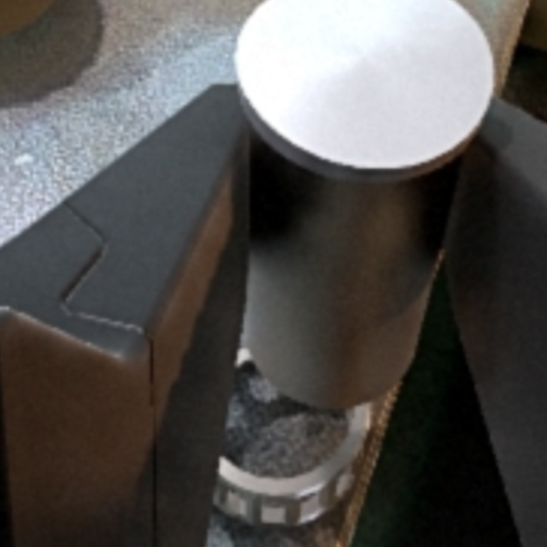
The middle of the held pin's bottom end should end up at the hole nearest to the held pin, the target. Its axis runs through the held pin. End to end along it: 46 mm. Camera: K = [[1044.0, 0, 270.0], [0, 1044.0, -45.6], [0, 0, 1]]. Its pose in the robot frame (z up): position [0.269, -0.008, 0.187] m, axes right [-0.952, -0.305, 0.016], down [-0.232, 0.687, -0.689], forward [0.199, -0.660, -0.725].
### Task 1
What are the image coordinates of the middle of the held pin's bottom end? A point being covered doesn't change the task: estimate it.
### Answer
[329, 324]
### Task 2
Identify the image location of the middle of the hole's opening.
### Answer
[276, 395]
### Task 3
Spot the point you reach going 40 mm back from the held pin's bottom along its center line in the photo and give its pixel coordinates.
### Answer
[358, 101]
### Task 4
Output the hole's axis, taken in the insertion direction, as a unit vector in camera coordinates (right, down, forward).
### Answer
[-0.02, 0.69, 0.72]
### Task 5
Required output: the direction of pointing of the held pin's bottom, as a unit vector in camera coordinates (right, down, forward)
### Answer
[-0.02, 0.73, 0.68]
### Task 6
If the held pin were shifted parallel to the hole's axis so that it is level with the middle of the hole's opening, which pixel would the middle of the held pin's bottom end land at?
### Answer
[319, 401]
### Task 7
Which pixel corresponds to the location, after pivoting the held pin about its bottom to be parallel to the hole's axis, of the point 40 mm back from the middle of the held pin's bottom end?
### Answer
[356, 123]
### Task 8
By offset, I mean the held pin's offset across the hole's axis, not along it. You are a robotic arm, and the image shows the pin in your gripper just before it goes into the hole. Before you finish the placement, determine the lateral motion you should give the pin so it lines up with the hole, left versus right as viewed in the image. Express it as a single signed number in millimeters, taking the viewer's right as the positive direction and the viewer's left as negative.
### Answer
-5.6 mm
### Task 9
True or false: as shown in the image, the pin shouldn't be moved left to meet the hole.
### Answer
False
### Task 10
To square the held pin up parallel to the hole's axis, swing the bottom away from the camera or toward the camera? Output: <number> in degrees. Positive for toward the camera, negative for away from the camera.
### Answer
-3
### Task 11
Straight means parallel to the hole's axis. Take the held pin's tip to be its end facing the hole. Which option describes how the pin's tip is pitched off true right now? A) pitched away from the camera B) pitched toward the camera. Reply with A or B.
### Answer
B
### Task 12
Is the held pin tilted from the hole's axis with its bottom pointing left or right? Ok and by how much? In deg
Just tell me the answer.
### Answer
0°
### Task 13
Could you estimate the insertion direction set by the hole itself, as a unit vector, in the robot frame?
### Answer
[0.00, 0.00, -1.00]
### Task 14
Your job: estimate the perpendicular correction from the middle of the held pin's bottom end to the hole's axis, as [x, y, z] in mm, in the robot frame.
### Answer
[5.5, 1.0, 0.0]
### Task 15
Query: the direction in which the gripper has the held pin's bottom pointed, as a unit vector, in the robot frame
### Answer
[-0.01, 0.06, -1.00]
